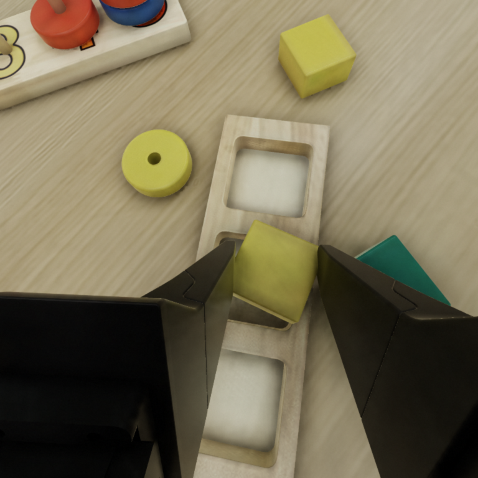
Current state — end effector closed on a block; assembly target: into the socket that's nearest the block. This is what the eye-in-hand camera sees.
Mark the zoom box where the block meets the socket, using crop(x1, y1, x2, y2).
crop(130, 160, 380, 410)
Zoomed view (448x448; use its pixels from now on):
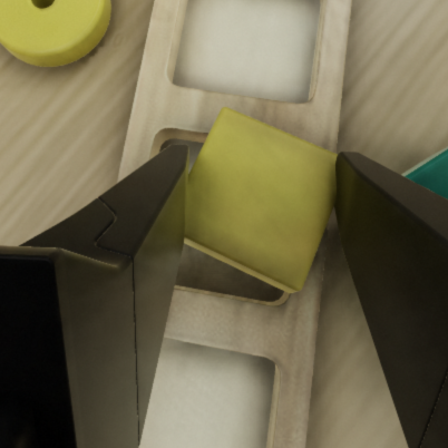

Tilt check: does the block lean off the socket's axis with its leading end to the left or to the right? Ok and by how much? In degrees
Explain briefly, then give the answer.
Leading end at (254, 203)
10 mm back along its center line: (259, 192)
If it were straight, that would be at (256, 197)
The difference has a component of 2.8 px to the right
At about 4.6 px/mm, that's 2.8 / 4.6 = 0.6 mm
Its rear end leans asin(0.6 / 10) = 3° that way, so its leading end points to the left
So: left, 3°

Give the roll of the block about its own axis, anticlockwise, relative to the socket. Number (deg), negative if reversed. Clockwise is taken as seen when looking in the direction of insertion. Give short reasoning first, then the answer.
Across its leading end, its midline runs from (194, 175) to (316, 231)
Matched to the socket, that would run from (188, 191) to (320, 214)
So it's rolled about 15° clockwise
So: -15

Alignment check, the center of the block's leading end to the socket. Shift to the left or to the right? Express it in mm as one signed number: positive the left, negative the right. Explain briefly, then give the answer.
Leading end at (254, 203), socket at (219, 212)
Gap along the axis ≈ 5.1 mm
Pushed straight in, it lands at (253, 205)
Its miss has a component of 34.3 px to the right
Scale that way ≈ 4.04 px/mm
Offset = 34.3 / 4.04 = 8.5 mm
So: 8.5

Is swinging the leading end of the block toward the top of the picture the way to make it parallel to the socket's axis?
yes

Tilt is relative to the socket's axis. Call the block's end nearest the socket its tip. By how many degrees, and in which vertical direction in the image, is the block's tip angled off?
6° down

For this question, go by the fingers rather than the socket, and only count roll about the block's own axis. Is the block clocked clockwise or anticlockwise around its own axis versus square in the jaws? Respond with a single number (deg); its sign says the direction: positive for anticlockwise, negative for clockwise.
-23

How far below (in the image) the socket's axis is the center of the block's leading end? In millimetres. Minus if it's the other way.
-1.7

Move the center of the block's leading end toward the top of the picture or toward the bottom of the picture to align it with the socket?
down

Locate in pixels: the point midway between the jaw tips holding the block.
(255, 170)

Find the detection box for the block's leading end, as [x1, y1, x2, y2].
[165, 121, 339, 295]

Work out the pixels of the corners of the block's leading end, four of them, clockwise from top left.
(220, 121), (339, 172), (292, 295), (165, 234)

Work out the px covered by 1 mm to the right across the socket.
4.0

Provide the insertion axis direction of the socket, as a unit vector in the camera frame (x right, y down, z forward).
[0.06, 0.24, 0.97]

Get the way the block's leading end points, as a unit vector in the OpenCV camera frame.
[0.00, 0.34, 0.94]

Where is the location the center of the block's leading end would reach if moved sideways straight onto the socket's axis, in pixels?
(218, 210)
